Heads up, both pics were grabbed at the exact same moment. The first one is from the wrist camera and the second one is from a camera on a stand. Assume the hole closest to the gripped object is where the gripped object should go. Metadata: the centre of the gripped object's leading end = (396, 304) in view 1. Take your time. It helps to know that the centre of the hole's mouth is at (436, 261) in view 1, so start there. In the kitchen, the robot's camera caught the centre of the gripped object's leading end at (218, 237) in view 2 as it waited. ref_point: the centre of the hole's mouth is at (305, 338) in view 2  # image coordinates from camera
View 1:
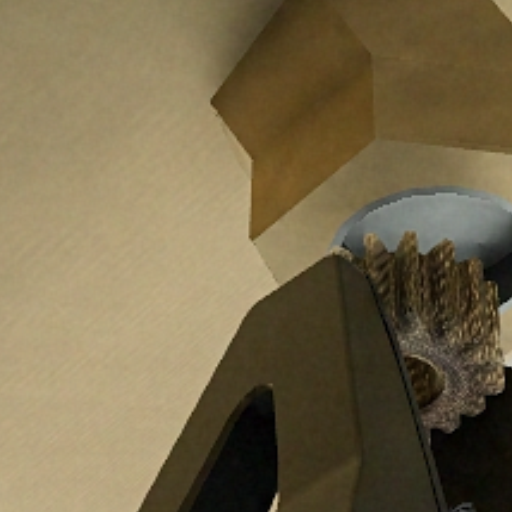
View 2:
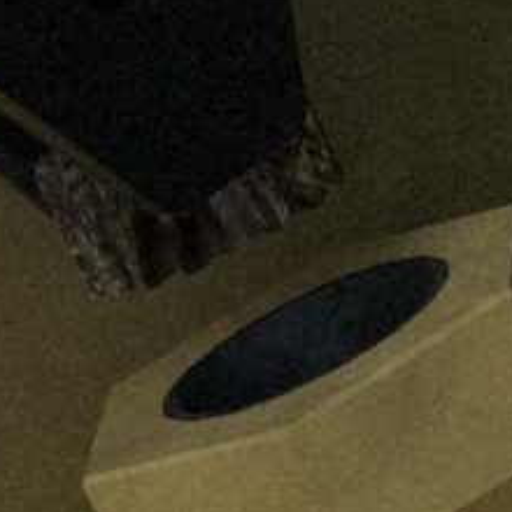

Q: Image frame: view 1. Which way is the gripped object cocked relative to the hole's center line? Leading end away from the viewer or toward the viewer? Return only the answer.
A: Away

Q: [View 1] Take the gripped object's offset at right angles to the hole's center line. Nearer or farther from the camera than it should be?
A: nearer

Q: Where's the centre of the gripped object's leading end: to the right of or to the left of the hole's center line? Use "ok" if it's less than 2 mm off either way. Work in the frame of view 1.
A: Left

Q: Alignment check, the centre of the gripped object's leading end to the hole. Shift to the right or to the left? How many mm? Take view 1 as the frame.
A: Right, 4 mm

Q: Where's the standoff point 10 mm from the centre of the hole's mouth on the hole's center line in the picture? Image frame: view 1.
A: (441, 333)

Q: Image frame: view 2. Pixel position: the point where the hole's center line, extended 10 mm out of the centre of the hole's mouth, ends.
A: (245, 222)

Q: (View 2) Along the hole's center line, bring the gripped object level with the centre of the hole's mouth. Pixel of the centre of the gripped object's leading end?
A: (270, 336)

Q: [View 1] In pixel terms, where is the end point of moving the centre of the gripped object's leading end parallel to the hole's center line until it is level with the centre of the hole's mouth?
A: (394, 242)
